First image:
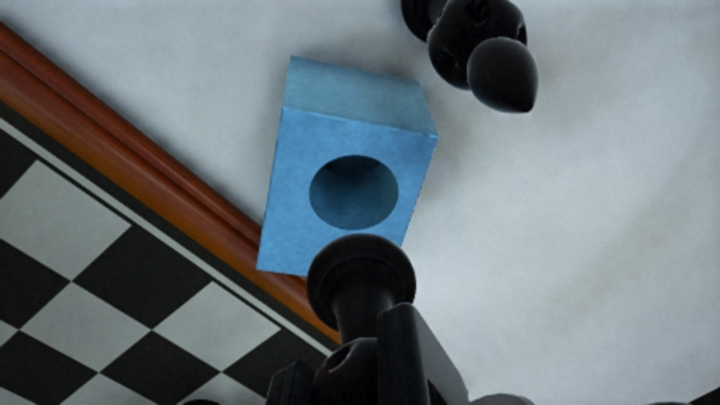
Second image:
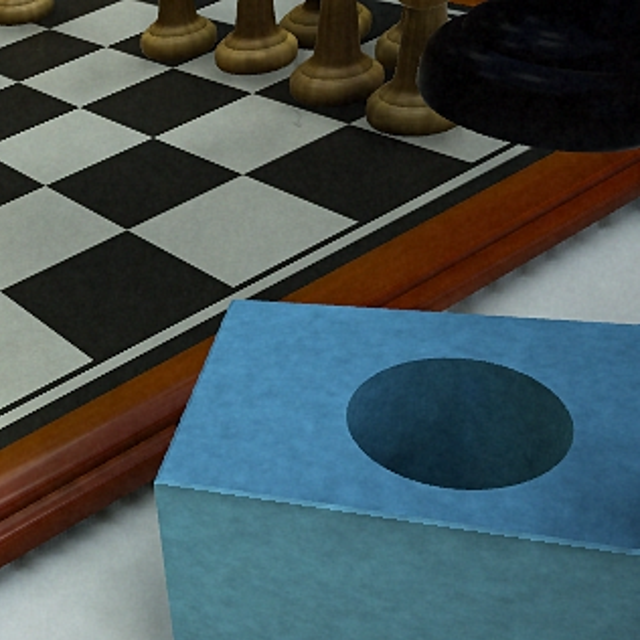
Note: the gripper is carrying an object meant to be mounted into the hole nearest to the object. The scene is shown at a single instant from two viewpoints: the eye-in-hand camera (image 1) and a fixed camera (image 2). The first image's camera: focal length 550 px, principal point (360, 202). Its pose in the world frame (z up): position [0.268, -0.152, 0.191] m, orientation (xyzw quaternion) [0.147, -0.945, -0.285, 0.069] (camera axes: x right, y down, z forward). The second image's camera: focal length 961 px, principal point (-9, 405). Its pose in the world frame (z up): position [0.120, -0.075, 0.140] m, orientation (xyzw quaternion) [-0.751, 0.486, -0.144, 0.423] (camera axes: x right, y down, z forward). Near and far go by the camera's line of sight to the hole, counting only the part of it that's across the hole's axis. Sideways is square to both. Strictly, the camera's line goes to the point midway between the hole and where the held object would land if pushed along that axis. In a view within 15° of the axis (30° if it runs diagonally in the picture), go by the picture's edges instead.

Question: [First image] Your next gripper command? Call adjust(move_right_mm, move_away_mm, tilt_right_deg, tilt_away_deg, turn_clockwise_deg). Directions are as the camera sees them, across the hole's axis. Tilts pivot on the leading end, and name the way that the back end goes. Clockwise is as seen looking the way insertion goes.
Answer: adjust(-0.2, 4.4, 0, 11, 0)
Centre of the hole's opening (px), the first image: (353, 194)
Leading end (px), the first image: (360, 279)
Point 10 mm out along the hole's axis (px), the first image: (355, 212)
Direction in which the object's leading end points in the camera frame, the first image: [-0.04, -0.38, 0.92]
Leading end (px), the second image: (538, 104)
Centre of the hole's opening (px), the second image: (455, 418)
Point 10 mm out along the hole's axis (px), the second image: (462, 360)
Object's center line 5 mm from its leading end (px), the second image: (556, 58)
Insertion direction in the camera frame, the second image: [0.19, 0.78, 0.60]
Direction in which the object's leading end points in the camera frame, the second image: [0.00, 0.77, 0.64]
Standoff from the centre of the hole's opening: 44 mm
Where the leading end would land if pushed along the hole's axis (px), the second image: (490, 417)
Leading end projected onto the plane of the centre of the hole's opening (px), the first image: (353, 182)

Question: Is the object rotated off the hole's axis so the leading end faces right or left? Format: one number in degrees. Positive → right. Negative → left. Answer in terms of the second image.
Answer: -11

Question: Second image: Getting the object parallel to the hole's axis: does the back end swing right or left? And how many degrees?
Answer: Left, 11°
